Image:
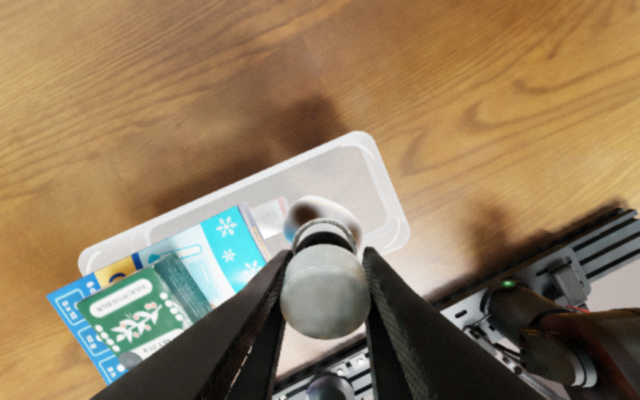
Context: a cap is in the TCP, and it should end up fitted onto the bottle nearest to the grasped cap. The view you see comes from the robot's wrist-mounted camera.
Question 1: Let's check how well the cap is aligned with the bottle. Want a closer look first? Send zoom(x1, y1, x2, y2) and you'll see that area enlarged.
zoom(260, 200, 400, 340)
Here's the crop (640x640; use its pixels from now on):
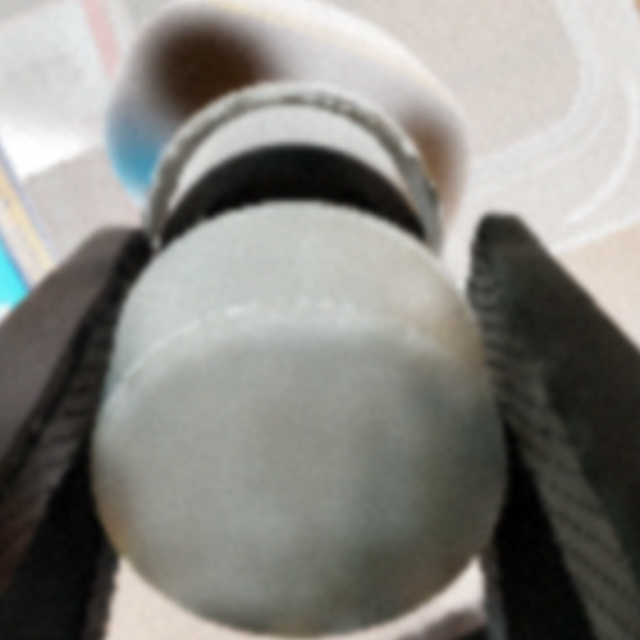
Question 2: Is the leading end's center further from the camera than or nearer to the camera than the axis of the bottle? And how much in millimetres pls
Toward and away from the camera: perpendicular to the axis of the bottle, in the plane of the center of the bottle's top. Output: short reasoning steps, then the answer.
Leading end at (297, 364), bottle at (293, 282)
Gap along the axis ≈ 4.1 mm
Pushed straight on, it lands at (297, 343)
Its miss has a component of 61.4 px further from the camera
Scale that way ≈ 11.15 px/mm
Offset = 61.4 / 11.15 = 5.5 mm
Final answer: further, 5.5 mm
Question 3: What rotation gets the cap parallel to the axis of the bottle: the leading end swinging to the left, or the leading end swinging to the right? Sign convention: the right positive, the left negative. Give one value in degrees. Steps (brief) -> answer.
Leading end at (297, 364)
10 mm back along its center line: (297, 449)
If it were straight, that would be at (300, 421)
The difference has a component of 3.5 px to the left
At about 13.47 px/mm, that's 3.5 / 13.47 = 0.3 mm
Its back end leans asin(0.3 / 10) = 2° that way, so its leading end points to the right
Final answer: -2
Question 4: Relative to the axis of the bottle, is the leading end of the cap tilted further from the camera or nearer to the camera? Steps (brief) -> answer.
If it were straight, the cap would be seen about 24° from end-on
It's seen about 37° from end-on
Its back end leans 37 - 24 = 13° further from the camera, so its leading end points nearer to the camera
Final answer: nearer
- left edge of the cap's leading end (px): (115, 367)
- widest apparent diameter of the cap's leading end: 366 px
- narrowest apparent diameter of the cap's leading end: 308 px
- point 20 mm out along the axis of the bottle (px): (297, 385)
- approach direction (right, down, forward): [0.01, -0.08, 1.00]
